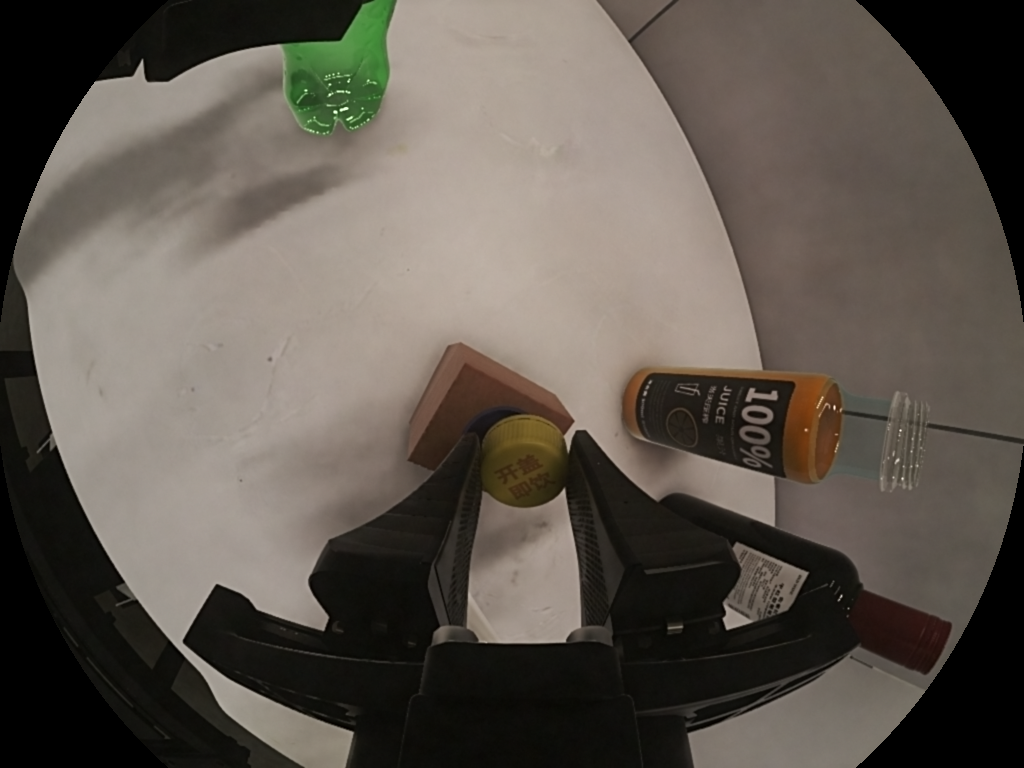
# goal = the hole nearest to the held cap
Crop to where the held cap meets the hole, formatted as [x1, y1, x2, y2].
[400, 300, 620, 520]
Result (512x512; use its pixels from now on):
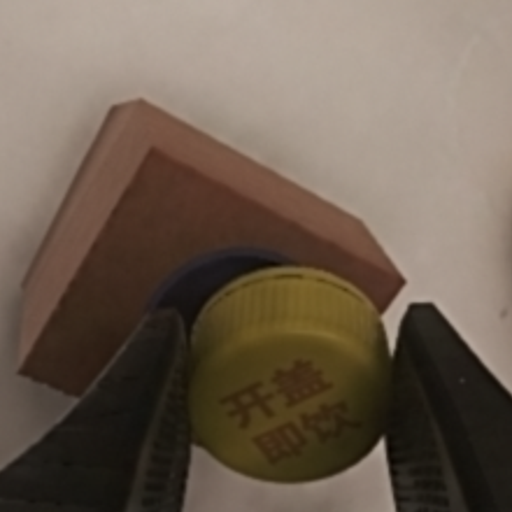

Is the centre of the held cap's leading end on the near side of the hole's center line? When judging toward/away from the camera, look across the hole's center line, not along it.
yes

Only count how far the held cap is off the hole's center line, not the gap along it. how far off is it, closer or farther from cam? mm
closer, 7.7 mm

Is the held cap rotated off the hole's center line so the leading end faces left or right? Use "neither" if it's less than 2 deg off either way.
right

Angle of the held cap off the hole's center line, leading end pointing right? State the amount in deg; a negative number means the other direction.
12

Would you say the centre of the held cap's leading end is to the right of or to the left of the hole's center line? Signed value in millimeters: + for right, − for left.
7.5

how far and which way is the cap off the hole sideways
7.5 mm right
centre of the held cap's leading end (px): (289, 351)
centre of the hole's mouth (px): (235, 332)
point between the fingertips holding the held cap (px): (290, 361)
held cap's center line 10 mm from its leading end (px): (289, 390)
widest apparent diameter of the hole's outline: 172 px
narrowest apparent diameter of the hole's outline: 143 px
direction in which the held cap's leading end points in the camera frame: [0.02, -0.41, 0.91]
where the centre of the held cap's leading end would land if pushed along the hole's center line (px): (261, 284)
